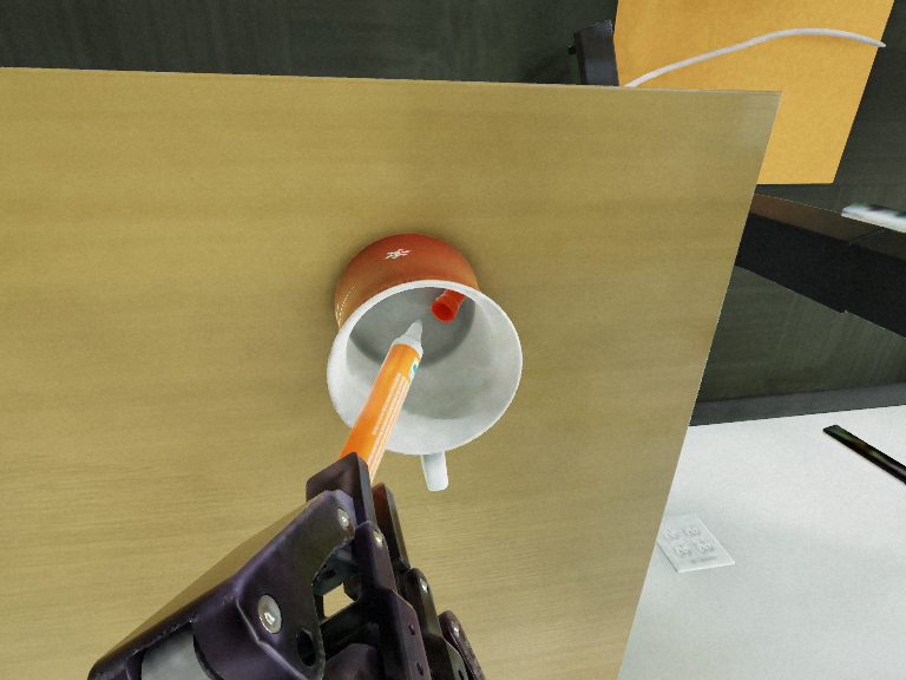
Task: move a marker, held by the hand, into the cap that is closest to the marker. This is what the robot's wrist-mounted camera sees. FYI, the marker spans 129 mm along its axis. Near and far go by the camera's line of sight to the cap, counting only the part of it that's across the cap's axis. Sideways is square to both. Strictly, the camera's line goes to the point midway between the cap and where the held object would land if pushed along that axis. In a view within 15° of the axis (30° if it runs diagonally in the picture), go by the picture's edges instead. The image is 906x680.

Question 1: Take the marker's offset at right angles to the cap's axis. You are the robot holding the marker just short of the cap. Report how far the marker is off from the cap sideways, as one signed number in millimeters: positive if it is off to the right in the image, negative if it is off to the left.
-7 mm

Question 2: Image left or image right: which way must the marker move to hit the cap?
Image right

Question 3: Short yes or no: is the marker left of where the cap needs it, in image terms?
Yes

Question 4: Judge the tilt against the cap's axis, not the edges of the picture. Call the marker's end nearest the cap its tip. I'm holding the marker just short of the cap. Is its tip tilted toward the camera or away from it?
Away from the camera.

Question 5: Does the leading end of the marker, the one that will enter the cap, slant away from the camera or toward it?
away

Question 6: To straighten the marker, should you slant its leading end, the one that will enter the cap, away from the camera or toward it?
toward

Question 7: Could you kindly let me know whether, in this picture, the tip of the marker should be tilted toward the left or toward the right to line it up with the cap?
The tip should be tilted toward the right.
